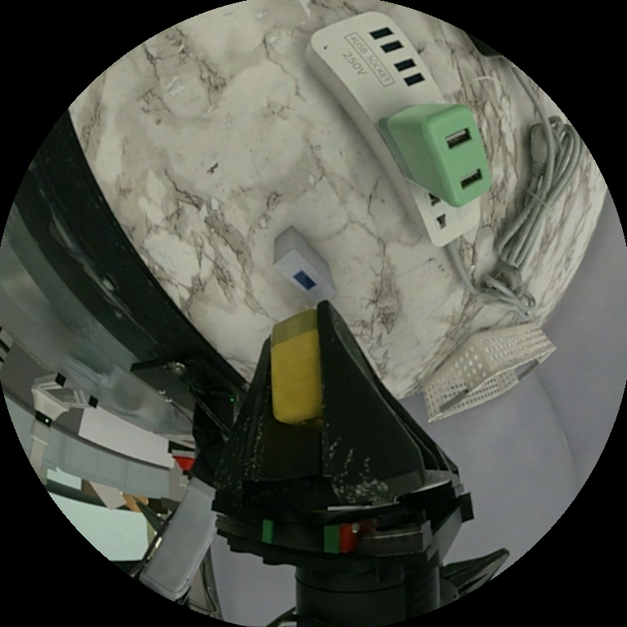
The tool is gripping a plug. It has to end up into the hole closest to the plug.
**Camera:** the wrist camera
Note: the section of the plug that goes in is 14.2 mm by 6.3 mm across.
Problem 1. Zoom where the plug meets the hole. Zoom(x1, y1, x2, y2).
zoom(220, 260, 380, 420)
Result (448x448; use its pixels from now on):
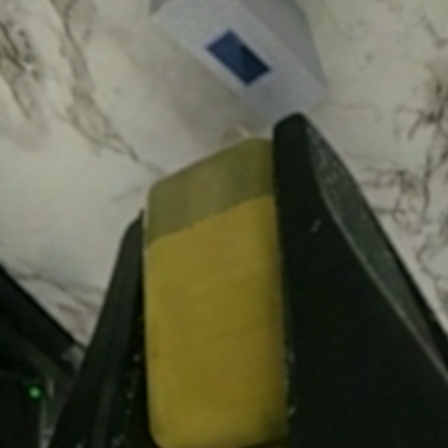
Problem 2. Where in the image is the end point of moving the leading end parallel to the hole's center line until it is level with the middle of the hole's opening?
(237, 65)
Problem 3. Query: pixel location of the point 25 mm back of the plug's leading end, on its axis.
(264, 251)
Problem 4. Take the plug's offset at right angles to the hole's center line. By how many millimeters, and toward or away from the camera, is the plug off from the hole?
1.9 mm away from the camera.
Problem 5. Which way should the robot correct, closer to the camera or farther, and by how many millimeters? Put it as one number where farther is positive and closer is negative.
-1.9 mm
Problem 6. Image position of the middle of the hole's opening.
(238, 58)
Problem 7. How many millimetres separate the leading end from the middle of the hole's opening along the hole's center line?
26.7 mm
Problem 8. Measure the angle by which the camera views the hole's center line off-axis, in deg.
38
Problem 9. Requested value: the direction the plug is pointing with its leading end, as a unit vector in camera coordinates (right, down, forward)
[-0.12, -0.74, 0.66]
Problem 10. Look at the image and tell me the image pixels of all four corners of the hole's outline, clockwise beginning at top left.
(204, 48), (230, 30), (271, 69), (246, 85)
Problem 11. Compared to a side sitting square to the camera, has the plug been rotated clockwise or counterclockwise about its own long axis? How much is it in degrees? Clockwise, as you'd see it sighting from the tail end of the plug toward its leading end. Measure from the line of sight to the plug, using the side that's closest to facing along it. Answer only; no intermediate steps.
25 deg counterclockwise
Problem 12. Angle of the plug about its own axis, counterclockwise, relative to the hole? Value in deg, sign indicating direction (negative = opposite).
-8
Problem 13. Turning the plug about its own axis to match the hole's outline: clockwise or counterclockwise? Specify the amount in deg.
8 deg counterclockwise
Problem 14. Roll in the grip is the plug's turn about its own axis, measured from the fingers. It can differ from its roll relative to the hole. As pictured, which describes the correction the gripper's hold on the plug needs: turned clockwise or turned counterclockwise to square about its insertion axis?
It needs to be turned counterclockwise.
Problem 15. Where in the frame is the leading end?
(248, 147)
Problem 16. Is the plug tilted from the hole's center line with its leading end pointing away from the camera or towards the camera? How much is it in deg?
1 deg towards
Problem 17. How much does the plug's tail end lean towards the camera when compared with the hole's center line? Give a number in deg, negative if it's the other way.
-1
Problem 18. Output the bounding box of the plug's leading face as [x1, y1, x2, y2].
[219, 122, 276, 171]
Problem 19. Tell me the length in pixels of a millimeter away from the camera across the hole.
3.4
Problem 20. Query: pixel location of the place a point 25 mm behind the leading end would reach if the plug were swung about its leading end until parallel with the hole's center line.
(263, 250)
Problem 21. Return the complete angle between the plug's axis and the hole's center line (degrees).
1
